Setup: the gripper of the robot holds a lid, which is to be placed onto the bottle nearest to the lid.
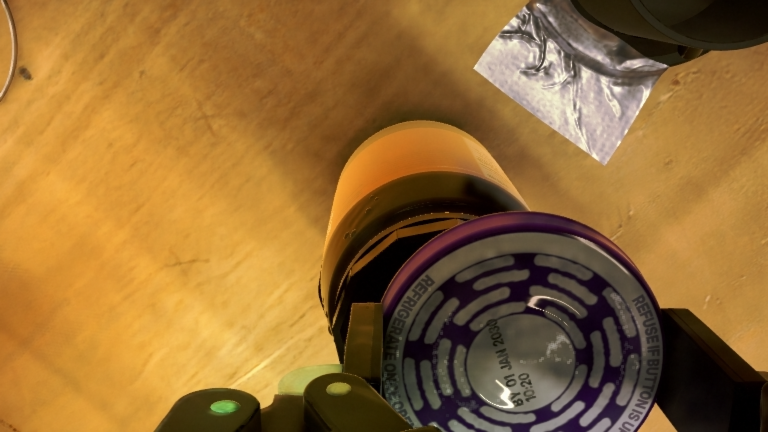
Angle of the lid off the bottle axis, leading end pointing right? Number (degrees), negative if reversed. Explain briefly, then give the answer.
Leading end at (514, 347)
10 mm back along its center line: (522, 367)
If it were straight, that would be at (522, 368)
The difference has a component of 0.5 px left
At about 4.56 px/mm, that's 0.5 / 4.56 = 0.1 mm
Its rear end leans asin(0.1 / 10) = 1° that way, so its leading end points right
Answer: +1
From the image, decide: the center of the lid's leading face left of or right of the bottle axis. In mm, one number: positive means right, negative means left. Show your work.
Leading end at (514, 347), bottle at (448, 336)
Gap along the axis ≈ 16.1 mm
Pushed straight on, it lands at (502, 317)
Its miss has a component of 57.0 px right
Scale that way ≈ 3.9 px/mm
Offset = 57.0 / 3.9 = 14.6 mm
Answer: +14.6
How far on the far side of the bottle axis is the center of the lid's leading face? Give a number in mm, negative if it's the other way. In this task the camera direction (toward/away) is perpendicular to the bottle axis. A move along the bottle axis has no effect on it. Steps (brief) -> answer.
Leading end at (514, 347), bottle at (448, 336)
Gap along the axis ≈ 16.1 mm
Pushed straight on, it lands at (502, 317)
Its miss has a component of 3.4 px towards the camera
Scale that way ≈ 3.52 px/mm
Offset = 3.4 / 3.52 = 1.0 mm
Answer: -1.0
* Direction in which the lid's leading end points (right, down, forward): [0.00, -0.28, 0.96]
